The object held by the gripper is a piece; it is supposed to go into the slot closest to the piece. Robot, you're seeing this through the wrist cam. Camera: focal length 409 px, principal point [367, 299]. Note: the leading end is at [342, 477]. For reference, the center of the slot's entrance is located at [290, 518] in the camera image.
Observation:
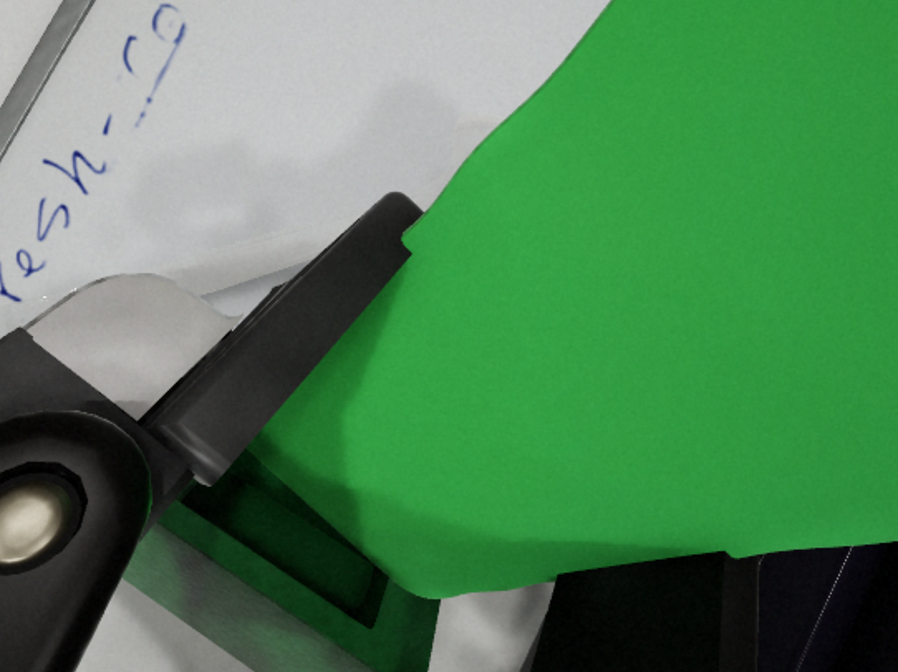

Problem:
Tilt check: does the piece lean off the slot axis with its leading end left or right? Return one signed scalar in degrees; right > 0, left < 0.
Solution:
-10.9
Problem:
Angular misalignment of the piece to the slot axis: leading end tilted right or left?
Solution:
Left
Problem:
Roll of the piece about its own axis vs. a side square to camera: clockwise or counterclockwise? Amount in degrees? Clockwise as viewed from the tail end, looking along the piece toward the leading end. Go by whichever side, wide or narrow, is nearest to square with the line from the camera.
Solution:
28.4° counterclockwise
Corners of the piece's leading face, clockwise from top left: [288, 375], [434, 508], [405, 595], [231, 439]
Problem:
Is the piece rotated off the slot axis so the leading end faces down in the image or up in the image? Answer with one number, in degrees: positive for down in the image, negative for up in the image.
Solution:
-12.2
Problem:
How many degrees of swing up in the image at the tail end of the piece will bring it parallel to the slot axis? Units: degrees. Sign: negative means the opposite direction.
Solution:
+12.2
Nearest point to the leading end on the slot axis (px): [318, 470]
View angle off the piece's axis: 33.5°
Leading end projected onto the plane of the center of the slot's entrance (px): [312, 523]
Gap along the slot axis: 22.5 mm
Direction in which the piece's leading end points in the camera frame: [-0.54, 0.55, 0.64]
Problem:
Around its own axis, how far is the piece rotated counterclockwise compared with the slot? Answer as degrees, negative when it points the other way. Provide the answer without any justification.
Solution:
-1.2
